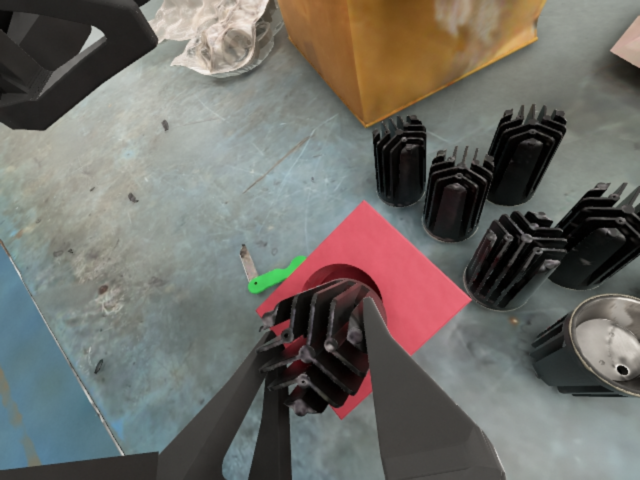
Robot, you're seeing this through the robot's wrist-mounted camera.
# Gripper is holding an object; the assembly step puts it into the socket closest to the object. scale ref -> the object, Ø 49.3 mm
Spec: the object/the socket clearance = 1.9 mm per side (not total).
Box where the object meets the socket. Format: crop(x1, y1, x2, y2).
crop(240, 200, 450, 410)
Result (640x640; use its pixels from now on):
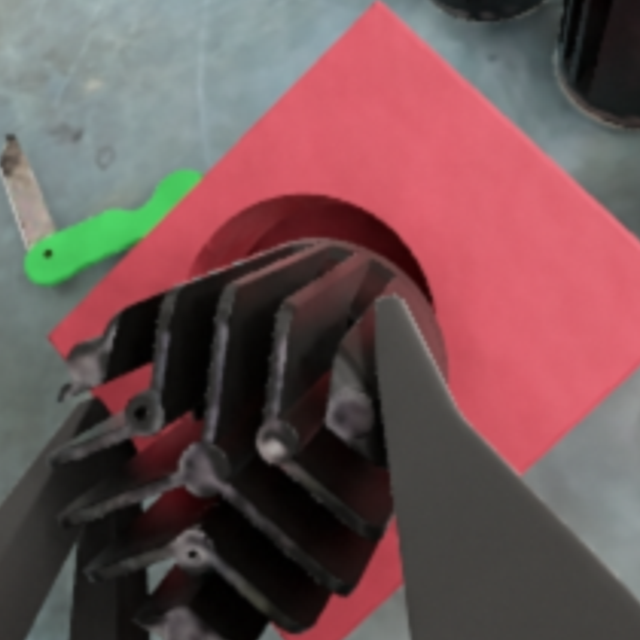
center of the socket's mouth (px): (302, 326)
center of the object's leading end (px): (320, 364)
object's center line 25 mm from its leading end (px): (293, 389)
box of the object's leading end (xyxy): [201, 238, 448, 493]
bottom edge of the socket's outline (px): (303, 464)
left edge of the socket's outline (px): (178, 323)
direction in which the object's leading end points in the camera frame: [0.27, 0.08, 0.96]
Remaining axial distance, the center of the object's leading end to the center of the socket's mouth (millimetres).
Can't tell exactly from nearly end-on: probably 0 to 19 mm. A look from the side would help.
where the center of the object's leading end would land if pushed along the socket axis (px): (322, 363)
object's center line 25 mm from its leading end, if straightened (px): (289, 380)
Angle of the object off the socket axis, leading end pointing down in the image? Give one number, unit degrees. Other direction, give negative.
-3
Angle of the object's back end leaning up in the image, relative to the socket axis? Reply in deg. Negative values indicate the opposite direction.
-3
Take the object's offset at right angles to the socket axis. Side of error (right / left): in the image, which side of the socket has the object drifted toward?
Right
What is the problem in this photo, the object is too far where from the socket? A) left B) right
B
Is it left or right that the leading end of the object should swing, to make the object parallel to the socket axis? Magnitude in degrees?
1° right
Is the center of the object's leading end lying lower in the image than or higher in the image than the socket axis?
lower
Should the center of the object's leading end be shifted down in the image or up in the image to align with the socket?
up
